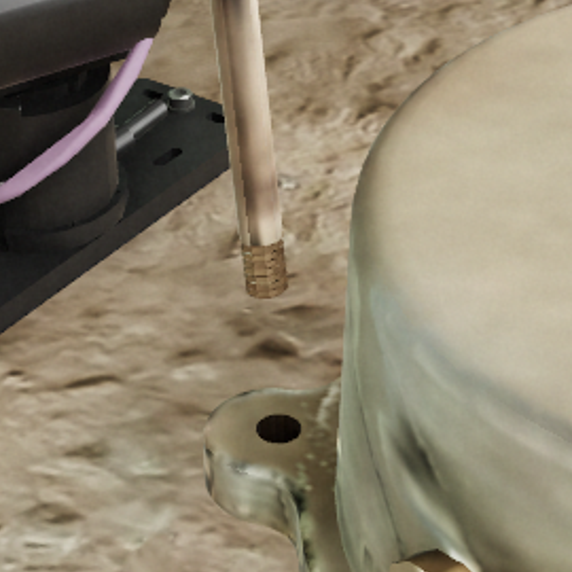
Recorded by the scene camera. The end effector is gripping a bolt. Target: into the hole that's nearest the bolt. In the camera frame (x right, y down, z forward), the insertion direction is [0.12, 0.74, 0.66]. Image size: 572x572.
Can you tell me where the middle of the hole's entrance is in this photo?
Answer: (278, 429)
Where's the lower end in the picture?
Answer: (267, 291)
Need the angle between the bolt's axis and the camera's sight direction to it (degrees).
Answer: 64°
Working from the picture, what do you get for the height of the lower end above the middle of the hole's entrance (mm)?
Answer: 21.9 mm
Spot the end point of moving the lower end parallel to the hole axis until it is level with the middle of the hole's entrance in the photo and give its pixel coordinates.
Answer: (266, 425)
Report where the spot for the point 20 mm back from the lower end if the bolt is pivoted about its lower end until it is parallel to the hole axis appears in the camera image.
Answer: (268, 152)
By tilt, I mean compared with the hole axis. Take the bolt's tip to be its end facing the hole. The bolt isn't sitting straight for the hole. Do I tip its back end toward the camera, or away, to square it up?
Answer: Toward
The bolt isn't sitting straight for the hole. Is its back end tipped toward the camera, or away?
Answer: Away
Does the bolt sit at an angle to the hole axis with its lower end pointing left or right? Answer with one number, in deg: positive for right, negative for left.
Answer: 6
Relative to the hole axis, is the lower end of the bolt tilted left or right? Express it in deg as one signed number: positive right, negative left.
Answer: 6
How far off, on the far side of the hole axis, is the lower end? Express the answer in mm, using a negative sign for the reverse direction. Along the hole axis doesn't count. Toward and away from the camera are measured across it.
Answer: 0.8
